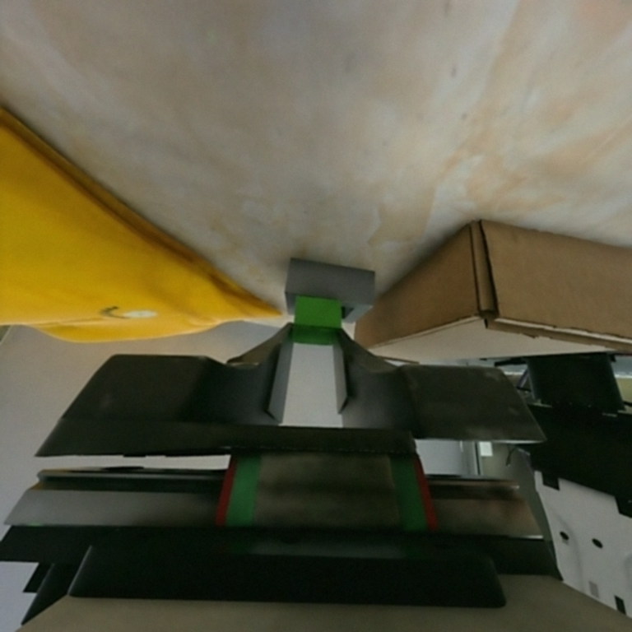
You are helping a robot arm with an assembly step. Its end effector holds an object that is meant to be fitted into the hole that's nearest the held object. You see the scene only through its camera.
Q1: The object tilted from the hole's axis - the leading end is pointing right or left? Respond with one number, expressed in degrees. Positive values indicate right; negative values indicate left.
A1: -5
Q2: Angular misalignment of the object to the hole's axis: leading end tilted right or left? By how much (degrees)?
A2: 5° left
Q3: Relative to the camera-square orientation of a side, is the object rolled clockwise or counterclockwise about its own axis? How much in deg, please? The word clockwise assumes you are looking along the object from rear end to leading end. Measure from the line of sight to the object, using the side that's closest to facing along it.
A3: 8° clockwise
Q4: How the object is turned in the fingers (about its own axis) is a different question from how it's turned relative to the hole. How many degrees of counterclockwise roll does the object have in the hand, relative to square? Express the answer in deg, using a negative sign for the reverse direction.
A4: -9
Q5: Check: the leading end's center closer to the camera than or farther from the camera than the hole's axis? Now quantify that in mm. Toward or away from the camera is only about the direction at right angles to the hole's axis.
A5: Unclear from this view: probably between 20.0 mm closer and 8.0 mm closer. I'd look again from closer, or from another side.
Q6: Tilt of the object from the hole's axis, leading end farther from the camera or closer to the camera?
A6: farther
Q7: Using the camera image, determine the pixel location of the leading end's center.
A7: [315, 310]
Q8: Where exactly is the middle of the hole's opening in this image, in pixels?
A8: [330, 311]
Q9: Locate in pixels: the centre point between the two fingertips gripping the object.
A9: [312, 321]
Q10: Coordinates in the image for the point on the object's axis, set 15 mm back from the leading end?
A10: [315, 327]
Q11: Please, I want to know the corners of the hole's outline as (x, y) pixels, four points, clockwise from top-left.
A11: [312, 301], [355, 308], [344, 319], [309, 314]
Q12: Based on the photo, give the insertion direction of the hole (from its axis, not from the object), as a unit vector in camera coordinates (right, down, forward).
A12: [0.12, -0.95, 0.29]
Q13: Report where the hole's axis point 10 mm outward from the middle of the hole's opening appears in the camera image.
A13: [329, 322]
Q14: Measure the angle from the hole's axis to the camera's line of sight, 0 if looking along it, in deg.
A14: 71
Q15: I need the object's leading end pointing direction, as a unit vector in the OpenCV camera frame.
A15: [0.02, -0.86, 0.52]
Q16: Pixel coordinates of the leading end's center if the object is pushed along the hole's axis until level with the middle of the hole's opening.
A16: [316, 303]
